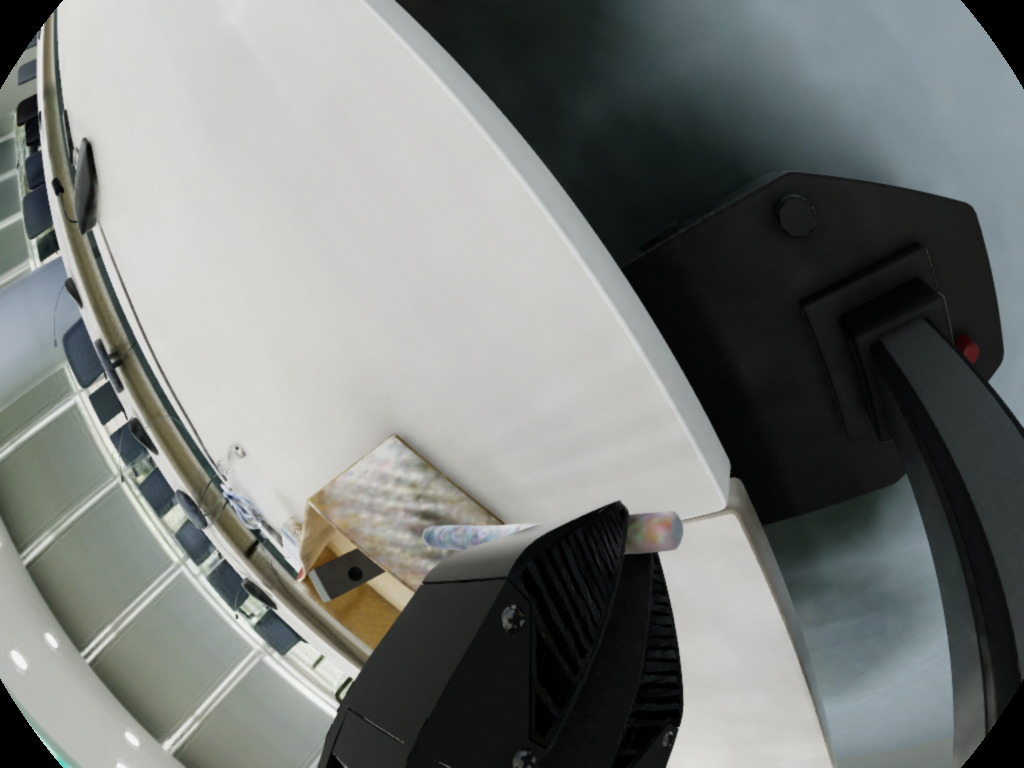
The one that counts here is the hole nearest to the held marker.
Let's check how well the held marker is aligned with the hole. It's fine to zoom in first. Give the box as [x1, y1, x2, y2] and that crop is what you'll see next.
[330, 470, 490, 630]
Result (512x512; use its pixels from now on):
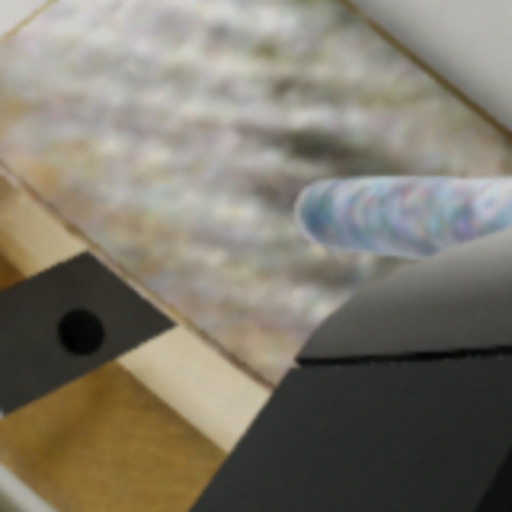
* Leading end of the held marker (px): [321, 213]
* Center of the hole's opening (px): [81, 332]
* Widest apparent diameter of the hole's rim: 49 px
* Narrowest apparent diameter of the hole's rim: 44 px
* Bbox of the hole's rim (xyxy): [58, 309, 104, 355]
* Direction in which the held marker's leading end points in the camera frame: [-0.57, 0.30, 0.76]
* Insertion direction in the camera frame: [-0.55, 0.51, 0.67]
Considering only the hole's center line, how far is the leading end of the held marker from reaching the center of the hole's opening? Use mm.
Can't tell exactly from nearly end-on: about 135 to 173 mm. A side view would help.
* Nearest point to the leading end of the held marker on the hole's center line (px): [289, 225]
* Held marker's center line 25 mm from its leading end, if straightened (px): [385, 178]
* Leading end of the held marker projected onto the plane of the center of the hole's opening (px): [102, 324]
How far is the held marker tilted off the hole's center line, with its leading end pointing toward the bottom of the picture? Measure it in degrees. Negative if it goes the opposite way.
-12
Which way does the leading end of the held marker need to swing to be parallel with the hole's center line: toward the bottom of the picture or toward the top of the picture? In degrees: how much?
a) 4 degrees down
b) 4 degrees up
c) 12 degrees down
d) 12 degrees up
c
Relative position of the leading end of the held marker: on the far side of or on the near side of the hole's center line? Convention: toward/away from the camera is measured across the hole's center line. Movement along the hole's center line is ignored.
Far side
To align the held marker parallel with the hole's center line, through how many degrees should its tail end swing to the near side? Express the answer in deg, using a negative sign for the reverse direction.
-6
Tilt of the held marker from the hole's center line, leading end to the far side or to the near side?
Far side
